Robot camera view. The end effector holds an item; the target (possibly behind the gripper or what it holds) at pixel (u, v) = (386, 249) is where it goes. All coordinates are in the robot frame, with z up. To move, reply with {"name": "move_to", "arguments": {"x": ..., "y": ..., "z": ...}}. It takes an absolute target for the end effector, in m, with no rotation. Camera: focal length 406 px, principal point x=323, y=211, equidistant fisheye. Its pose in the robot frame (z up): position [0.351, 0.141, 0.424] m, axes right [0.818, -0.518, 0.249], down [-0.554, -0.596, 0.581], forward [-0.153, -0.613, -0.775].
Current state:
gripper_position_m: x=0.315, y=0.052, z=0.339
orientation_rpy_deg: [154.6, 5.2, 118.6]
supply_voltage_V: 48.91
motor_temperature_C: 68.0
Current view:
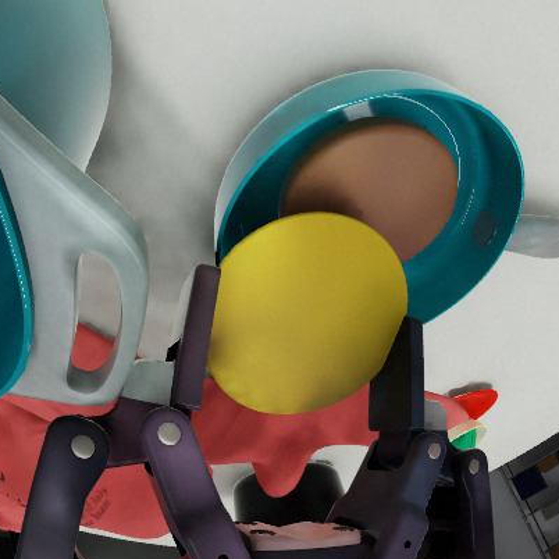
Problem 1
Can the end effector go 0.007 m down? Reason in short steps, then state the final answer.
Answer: Now at x=0.315, y=0.052, z=0.339
Move by x=0.000, y=0.000, z=-0.007
x: 0.315 + 0.000 = 0.315
y: 0.052 + 0.000 = 0.052
z: 0.339 - 0.007 = 0.332
=> {"name": "move_to", "arguments": {"x": 0.315, "y": 0.052, "z": 0.332}}

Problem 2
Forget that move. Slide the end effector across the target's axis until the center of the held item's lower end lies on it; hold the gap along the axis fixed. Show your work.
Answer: Now at x=0.315, y=0.052, z=0.339
Move by x=0.029, y=-0.012, z=0.000
x: 0.315 + 0.029 = 0.344
y: 0.052 - 0.012 = 0.040
z: 0.339 + 0.000 = 0.339
=> {"name": "move_to", "arguments": {"x": 0.344, "y": 0.040, "z": 0.339}}
